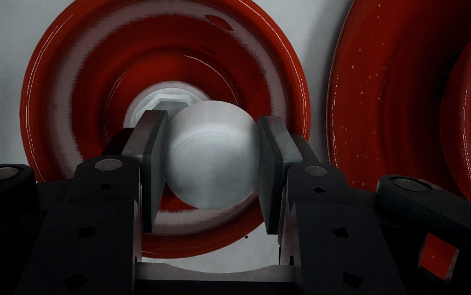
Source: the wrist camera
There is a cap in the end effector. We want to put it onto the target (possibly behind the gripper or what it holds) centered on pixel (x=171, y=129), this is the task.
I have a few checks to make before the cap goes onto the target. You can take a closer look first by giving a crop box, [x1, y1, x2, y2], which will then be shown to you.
[80, 30, 300, 250]
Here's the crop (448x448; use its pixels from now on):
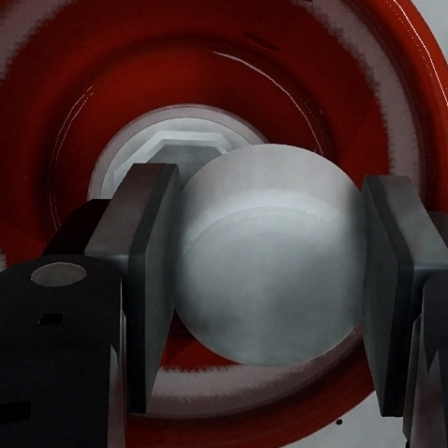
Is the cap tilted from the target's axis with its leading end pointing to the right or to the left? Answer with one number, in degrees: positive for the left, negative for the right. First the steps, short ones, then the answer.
Leading end at [271, 238]
10 mm back along its center line: [271, 270]
If it were straight, that would be at [277, 241]
The difference has a component of 5.8 px to the left
At about 6.73 px/mm, that's 5.8 / 6.73 = 0.9 mm
Its rear end leans asin(0.9 / 10) = 5° that way, so its leading end points to the right
Answer: -5
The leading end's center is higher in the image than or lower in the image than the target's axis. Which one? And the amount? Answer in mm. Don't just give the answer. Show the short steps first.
Leading end at [271, 238], target at [186, 203]
Gap along the axis ≈ 9.9 mm
Pushed straight on, it lands at [266, 236]
Its miss has a component of 32.6 px toward the bottom of the picture
Scale that way ≈ 5.86 px/mm
Offset = 32.6 / 5.86 = 5.6 mm
Answer: Lower, 5.6 mm
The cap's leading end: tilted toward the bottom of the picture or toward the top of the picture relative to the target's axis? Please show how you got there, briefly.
Leading end at [271, 238]
10 mm back along its center line: [271, 270]
If it were straight, that would be at [277, 241]
The difference has a component of 29.3 px toward the bottom of the picture
At about 6.76 px/mm, that's 29.3 / 6.76 = 4.3 mm
Its rear end leans asin(4.3 / 10) = 25° that way, so its leading end points toward the top of the picture
Answer: Up
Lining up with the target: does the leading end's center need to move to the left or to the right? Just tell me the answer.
Left
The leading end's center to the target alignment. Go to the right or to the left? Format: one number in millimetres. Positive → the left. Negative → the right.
13.4
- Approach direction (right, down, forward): [-0.15, -0.04, 0.99]
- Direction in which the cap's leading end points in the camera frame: [-0.05, -0.47, 0.88]
